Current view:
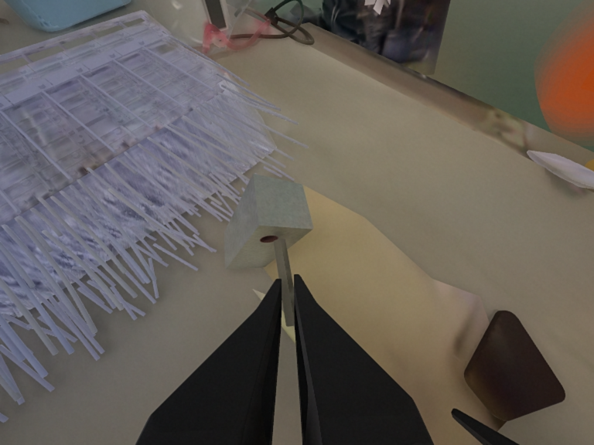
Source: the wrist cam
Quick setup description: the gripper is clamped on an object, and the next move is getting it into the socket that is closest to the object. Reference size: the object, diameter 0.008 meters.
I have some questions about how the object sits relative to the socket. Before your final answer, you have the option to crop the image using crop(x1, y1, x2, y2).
crop(240, 200, 340, 300)
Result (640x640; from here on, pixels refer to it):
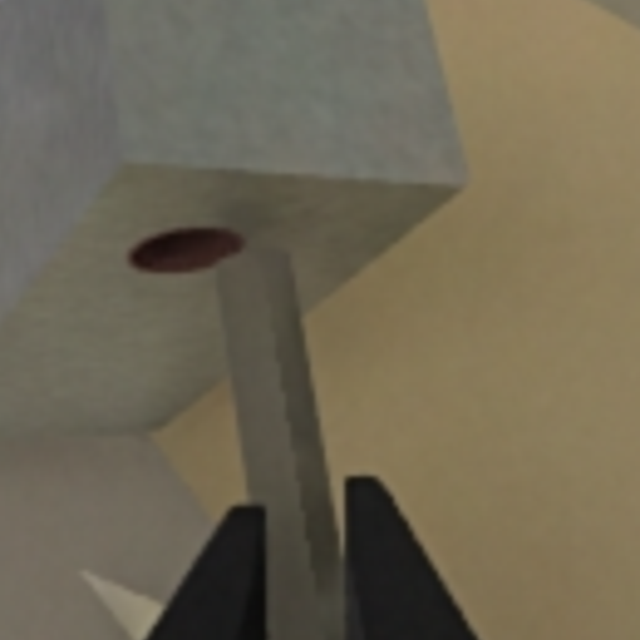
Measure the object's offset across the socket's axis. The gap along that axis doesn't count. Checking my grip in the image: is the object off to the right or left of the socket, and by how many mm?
Right, 6.5 mm
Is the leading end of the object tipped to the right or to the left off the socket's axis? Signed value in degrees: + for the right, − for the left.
0
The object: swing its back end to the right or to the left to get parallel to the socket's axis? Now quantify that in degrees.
0 degrees
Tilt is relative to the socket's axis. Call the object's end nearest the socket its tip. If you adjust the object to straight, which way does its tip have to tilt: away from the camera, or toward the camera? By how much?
Away from the camera, 7 degrees
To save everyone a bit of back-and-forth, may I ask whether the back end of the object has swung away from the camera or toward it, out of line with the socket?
Away
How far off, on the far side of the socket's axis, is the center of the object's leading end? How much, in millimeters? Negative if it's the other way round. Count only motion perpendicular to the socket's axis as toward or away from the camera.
-2.7
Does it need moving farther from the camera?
Yes.
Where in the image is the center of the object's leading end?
[251, 259]
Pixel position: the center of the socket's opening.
[185, 251]
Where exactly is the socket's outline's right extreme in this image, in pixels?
[237, 243]
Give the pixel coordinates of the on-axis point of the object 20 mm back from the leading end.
[284, 459]
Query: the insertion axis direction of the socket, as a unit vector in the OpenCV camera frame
[-0.19, -0.88, 0.43]
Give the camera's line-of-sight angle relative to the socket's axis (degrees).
68
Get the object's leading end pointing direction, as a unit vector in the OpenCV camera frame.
[-0.19, -0.93, 0.32]
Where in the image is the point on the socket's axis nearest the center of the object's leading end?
[189, 279]
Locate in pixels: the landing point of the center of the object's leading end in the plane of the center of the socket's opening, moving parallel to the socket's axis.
[247, 231]
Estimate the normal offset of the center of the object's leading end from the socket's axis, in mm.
7.1
